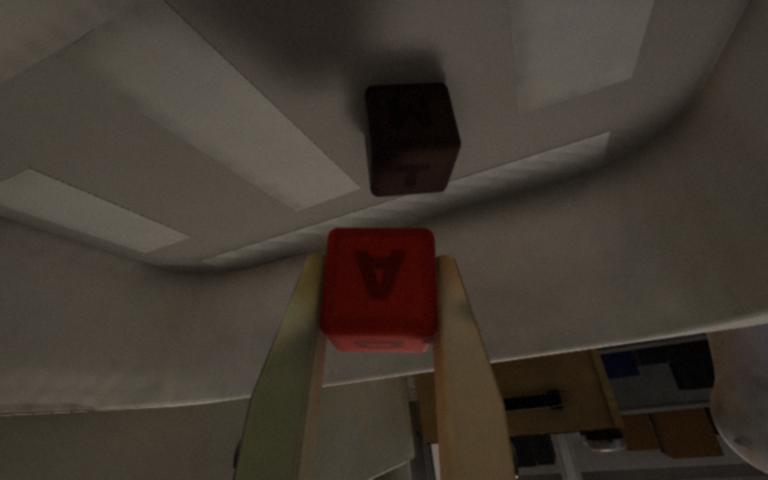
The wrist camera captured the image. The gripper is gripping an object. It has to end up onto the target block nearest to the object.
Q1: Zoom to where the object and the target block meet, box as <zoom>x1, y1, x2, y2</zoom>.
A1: <zoom>250, 40, 550, 340</zoom>
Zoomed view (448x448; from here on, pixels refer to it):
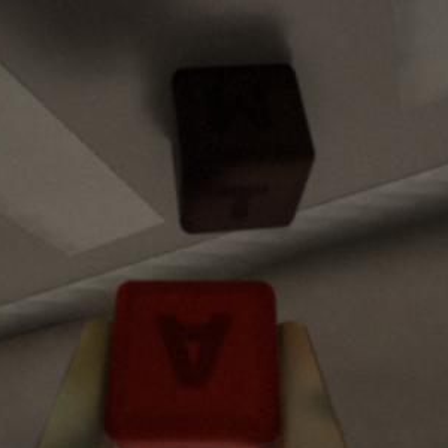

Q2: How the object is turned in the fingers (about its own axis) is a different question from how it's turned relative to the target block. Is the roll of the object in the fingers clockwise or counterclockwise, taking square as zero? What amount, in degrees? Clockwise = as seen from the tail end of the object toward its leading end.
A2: 1 deg counterclockwise

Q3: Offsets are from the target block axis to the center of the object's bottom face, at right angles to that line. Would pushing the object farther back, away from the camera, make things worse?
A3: No

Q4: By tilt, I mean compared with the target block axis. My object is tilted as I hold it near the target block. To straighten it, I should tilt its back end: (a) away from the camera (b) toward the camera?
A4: a

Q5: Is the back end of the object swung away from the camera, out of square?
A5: No

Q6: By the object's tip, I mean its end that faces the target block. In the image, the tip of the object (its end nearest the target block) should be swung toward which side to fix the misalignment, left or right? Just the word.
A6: left

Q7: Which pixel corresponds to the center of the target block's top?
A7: (244, 202)

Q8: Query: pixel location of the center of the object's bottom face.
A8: (197, 308)

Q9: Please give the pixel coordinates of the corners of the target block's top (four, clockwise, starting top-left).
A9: (186, 168), (316, 160), (291, 229), (184, 237)

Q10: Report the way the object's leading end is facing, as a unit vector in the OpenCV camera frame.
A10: [0.02, -0.90, 0.44]

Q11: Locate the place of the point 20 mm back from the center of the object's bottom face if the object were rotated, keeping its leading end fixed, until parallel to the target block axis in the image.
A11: (207, 390)

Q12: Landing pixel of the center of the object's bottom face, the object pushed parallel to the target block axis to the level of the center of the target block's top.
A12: (184, 199)

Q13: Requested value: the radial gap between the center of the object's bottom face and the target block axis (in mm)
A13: 17
